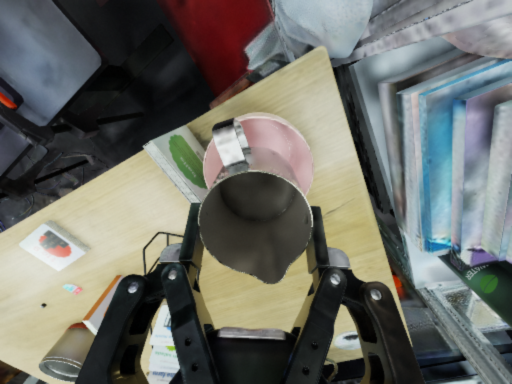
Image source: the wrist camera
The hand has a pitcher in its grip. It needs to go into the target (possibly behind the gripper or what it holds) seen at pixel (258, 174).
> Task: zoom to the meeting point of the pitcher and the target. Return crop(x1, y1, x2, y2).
crop(120, 90, 350, 320)
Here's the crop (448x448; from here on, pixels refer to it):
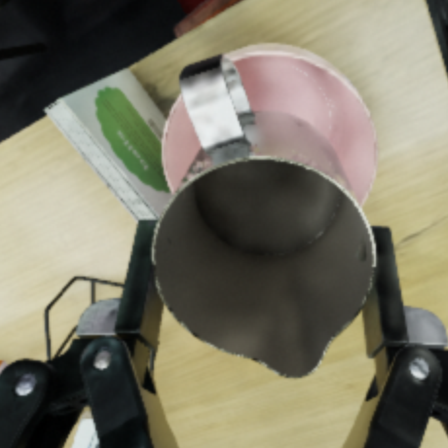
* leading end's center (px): (267, 187)
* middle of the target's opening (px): (269, 165)
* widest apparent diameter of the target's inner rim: 211 px
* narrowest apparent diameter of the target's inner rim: 194 px
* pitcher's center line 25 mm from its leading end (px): (266, 204)
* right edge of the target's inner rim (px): (374, 171)
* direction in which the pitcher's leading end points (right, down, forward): [0.02, -0.32, 0.95]
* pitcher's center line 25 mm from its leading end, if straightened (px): (265, 211)
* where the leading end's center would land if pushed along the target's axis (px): (268, 163)
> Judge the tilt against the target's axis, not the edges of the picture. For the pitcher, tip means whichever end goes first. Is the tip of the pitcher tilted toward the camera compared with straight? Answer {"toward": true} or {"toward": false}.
{"toward": false}
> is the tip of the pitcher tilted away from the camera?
yes
